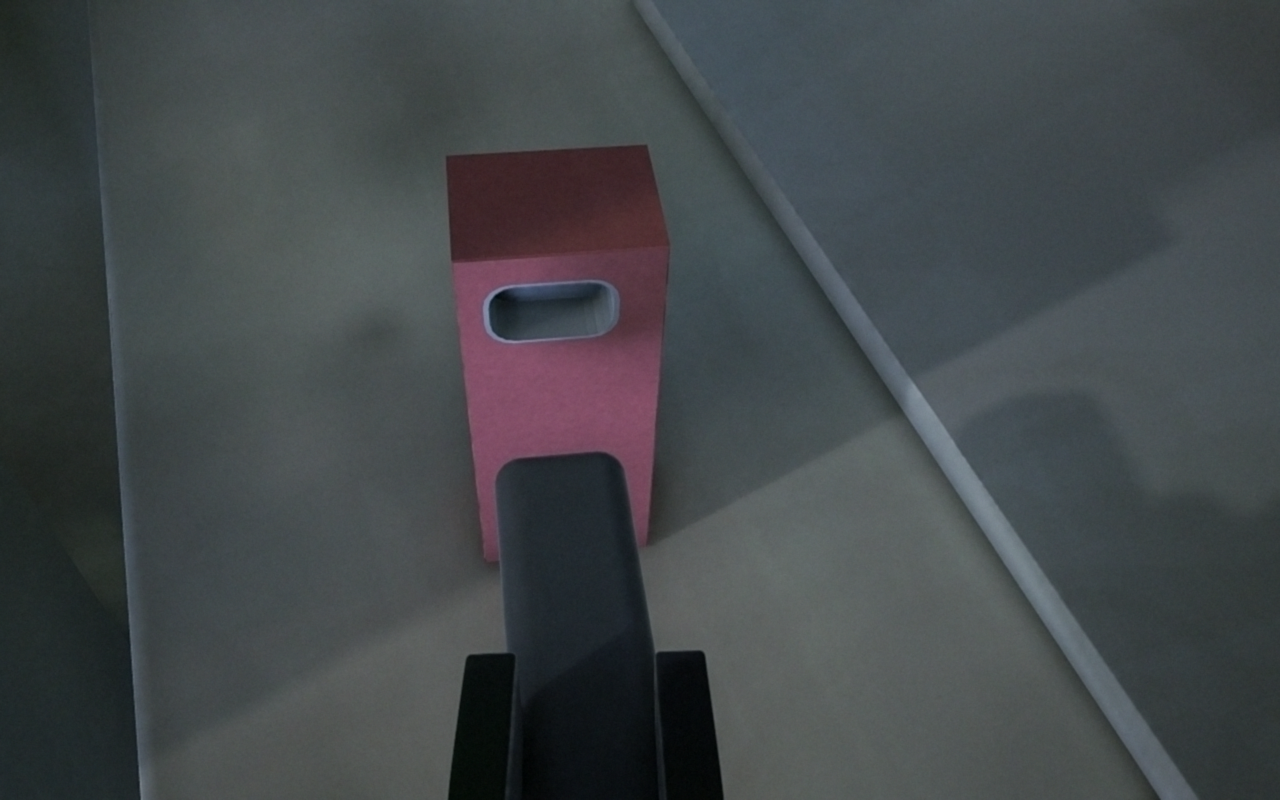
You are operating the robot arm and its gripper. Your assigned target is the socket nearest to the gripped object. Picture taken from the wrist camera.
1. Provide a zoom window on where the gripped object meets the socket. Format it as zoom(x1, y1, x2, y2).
zoom(230, 50, 980, 800)
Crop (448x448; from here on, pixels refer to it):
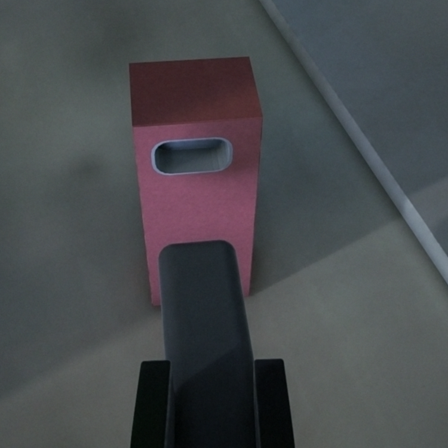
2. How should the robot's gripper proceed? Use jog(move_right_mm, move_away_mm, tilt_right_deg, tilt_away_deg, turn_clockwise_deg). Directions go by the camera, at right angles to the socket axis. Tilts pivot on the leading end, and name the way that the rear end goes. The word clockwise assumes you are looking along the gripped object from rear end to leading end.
jog(2.4, -7.0, 0, 1, 0)
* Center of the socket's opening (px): (192, 156)
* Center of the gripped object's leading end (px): (196, 249)
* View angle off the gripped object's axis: 52.1°
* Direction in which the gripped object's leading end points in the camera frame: [-0.14, -0.75, 0.65]
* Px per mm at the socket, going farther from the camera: 2.1
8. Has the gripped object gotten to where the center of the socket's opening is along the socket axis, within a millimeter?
No
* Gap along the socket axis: 33.2 mm
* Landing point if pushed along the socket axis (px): (186, 171)
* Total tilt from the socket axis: 0.7°
